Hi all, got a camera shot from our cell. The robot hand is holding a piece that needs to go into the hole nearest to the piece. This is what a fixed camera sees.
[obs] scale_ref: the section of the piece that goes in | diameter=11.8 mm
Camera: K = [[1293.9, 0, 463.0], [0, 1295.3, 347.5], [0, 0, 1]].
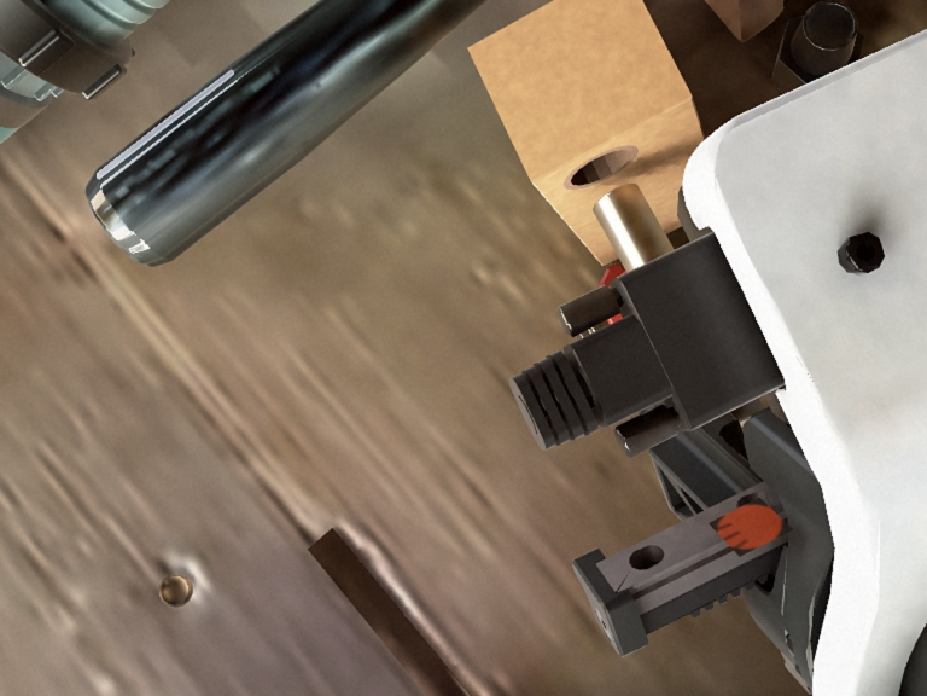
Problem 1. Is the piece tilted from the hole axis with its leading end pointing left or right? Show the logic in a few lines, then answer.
Leading end at (614, 197)
50 mm back along its center line: (719, 385)
If it were straight, that would be at (710, 391)
The difference has a component of 11.2 px right
At about 4.58 px/mm, that's 11.2 / 4.58 = 2.4 mm
Its rear end leans asin(2.4 / 50) = 3° that way, so its leading end points left
Final answer: left
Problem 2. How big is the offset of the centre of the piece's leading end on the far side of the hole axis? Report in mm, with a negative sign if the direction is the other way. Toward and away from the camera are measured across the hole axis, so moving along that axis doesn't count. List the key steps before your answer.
Leading end at (614, 197), hole at (600, 168)
Gap along the axis ≈ 5.3 mm
Pushed straight in, it lands at (605, 177)
Its miss has a component of 10.3 px away from the camera
Scale that way ≈ 1.36 px/mm
Offset = 10.3 / 1.36 = 7.6 mm
Final answer: 7.6
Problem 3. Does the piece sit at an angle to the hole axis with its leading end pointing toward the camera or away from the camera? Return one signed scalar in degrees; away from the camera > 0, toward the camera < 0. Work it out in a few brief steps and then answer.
If it were straight, the piece would be seen about 73° from end-on
It's seen about 72° from end-on
Its rear end leans 73 - 72 = 1° toward the camera, so its leading end points away from the camera
Final answer: 1
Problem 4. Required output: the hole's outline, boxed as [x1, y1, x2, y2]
[571, 150, 630, 185]
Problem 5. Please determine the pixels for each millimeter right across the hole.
4.5
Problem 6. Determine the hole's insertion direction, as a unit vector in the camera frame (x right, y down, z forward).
[-0.40, -0.89, 0.24]
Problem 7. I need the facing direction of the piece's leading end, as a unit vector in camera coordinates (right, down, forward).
[-0.43, -0.86, 0.27]
